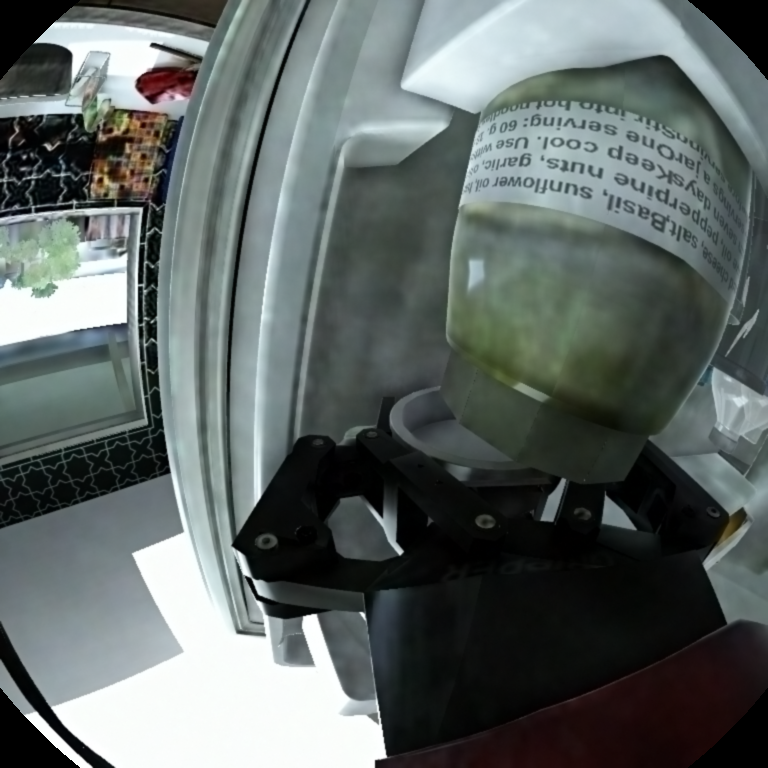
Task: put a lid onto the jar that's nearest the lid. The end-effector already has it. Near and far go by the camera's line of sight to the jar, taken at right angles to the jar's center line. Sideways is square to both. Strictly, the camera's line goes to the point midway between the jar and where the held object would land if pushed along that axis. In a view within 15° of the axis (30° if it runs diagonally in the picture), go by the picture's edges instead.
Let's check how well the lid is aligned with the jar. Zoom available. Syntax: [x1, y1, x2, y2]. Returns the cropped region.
[360, 230, 730, 600]
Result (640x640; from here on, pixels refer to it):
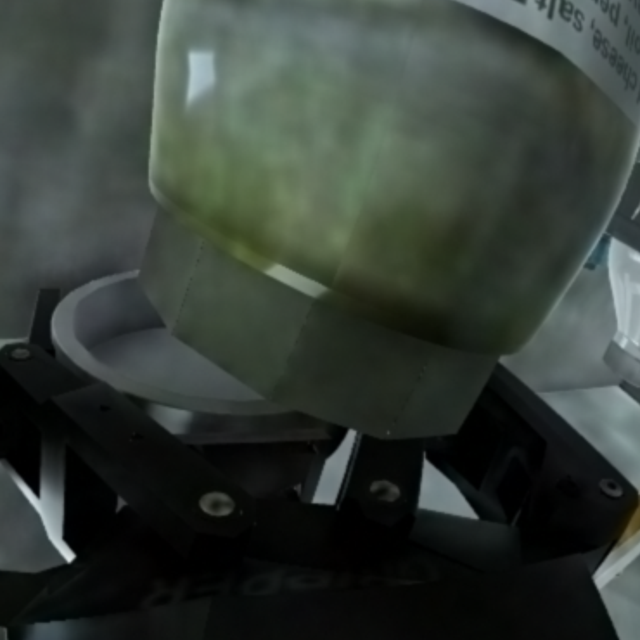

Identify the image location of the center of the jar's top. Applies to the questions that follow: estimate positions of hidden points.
[312, 323]

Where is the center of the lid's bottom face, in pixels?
[211, 323]

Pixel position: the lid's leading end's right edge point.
[369, 355]

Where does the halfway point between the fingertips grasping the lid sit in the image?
[183, 311]

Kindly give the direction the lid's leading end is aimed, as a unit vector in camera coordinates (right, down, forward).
[0.01, -0.94, -0.34]

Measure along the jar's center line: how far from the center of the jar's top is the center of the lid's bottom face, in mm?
17.7 mm

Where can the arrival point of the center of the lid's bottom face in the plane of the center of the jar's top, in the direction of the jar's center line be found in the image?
[237, 254]

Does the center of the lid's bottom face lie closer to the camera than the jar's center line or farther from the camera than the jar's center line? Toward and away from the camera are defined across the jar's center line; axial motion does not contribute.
farther

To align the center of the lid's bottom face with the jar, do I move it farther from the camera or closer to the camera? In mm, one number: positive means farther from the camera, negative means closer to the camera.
-21.6

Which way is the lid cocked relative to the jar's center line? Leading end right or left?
left
